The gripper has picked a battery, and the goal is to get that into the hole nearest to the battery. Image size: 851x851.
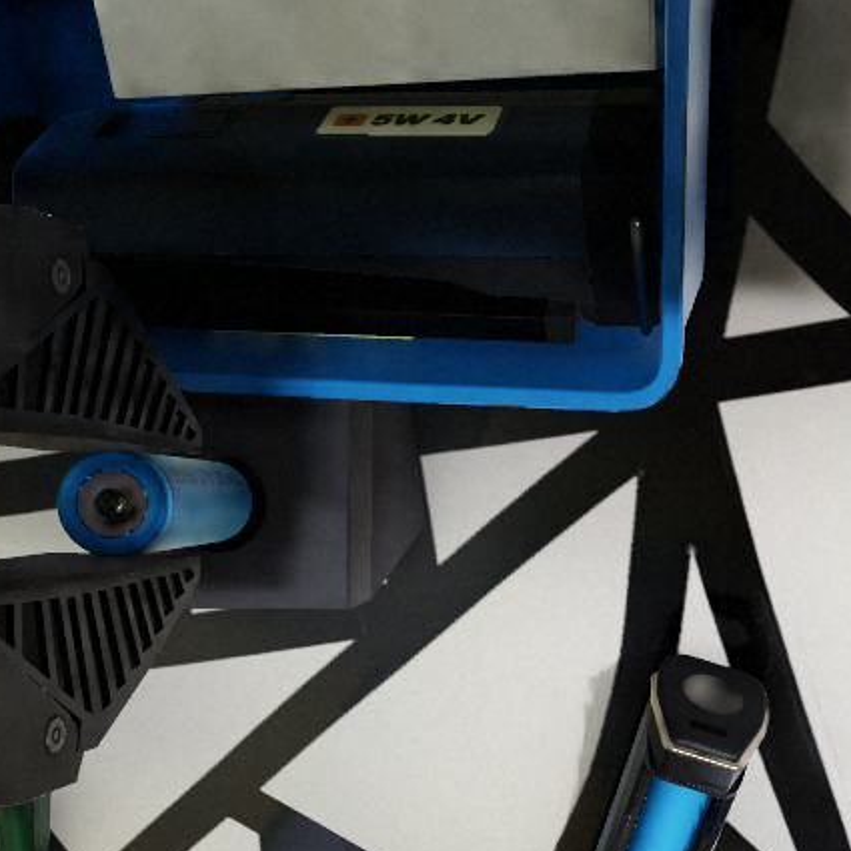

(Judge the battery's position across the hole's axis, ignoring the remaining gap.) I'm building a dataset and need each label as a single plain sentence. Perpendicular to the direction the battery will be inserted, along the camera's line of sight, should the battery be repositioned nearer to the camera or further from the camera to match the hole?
It should be repositioned further from the camera.
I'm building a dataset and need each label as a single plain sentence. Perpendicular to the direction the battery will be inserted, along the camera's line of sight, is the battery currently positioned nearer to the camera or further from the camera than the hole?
It is positioned nearer to the camera.
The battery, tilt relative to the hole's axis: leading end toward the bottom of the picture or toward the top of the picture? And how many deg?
0 degrees
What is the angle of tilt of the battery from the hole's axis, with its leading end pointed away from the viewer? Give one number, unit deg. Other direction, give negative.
4
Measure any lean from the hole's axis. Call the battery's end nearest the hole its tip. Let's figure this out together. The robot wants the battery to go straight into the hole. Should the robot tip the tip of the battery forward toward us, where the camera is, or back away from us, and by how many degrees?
Forward toward us, 4 degrees.
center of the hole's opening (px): [216, 503]
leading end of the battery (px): [211, 502]
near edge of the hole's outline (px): [266, 503]
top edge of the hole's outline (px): [216, 454]
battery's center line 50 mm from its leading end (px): [142, 503]
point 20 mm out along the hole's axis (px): [187, 503]
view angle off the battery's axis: 14 degrees
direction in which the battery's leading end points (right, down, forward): [-0.10, -0.01, 0.99]
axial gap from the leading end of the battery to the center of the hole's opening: 15.6 mm
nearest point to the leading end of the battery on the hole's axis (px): [194, 503]
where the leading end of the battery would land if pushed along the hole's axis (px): [233, 501]
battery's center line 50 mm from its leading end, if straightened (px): [121, 502]
